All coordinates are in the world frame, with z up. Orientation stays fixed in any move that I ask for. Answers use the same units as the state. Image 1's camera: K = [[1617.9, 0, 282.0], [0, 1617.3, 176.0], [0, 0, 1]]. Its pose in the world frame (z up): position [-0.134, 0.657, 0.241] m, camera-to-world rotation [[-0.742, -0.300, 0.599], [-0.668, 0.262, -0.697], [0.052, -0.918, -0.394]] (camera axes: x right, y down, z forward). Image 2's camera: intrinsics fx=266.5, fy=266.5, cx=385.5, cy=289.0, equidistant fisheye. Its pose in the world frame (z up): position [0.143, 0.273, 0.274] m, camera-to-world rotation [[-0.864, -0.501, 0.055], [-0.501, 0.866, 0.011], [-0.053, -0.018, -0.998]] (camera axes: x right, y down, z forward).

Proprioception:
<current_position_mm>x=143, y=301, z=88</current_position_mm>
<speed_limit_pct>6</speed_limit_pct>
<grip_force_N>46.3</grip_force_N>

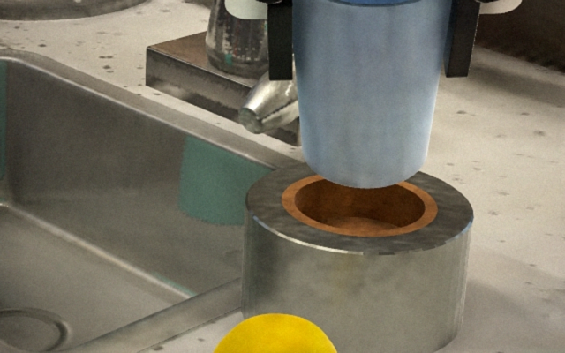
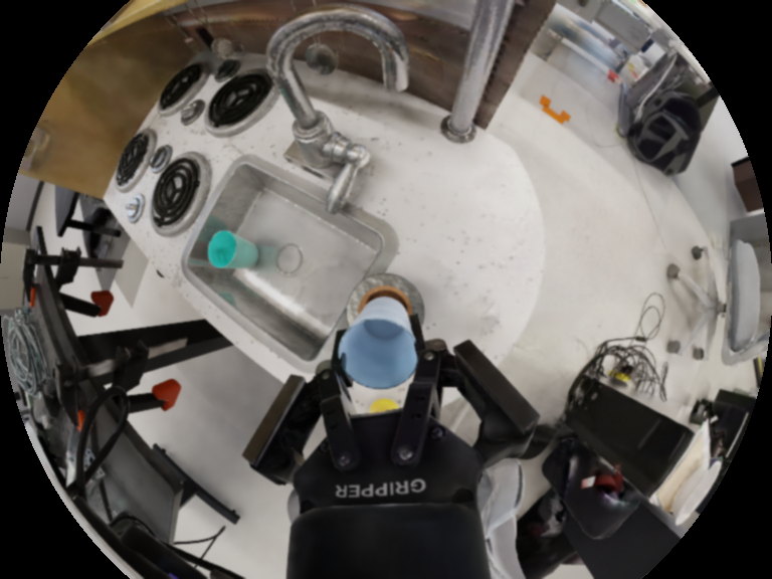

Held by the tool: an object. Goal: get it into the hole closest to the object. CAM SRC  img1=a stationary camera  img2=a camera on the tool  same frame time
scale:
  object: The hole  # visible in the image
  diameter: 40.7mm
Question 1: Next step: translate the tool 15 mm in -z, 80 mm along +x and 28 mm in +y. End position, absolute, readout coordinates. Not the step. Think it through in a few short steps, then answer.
Now at x=143, y=301, z=88
Move by x=80, y=28, z=-15
x: 143 + 80 = 223
y: 301 + 28 = 329
z: 88 - 15 = 73
Final answer: x=223, y=329, z=73
